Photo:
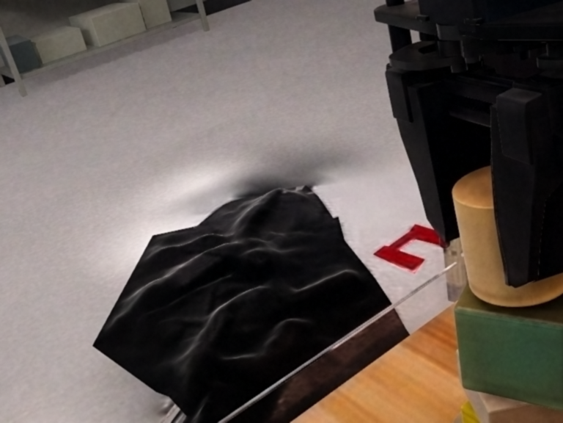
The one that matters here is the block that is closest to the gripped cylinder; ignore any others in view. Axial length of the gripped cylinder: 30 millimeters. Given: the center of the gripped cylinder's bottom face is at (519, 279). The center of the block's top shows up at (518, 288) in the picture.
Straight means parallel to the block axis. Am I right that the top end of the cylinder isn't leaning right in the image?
Yes
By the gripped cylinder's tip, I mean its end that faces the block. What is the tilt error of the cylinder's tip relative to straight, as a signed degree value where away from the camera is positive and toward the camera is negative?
-3°
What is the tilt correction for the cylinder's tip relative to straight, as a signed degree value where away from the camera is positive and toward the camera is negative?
+3°
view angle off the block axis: 54°
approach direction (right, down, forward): [0.21, 0.87, 0.45]
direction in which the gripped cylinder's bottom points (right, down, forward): [0.27, 0.88, 0.38]
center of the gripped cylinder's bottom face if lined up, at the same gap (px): (518, 279)
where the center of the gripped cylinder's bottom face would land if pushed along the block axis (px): (520, 287)
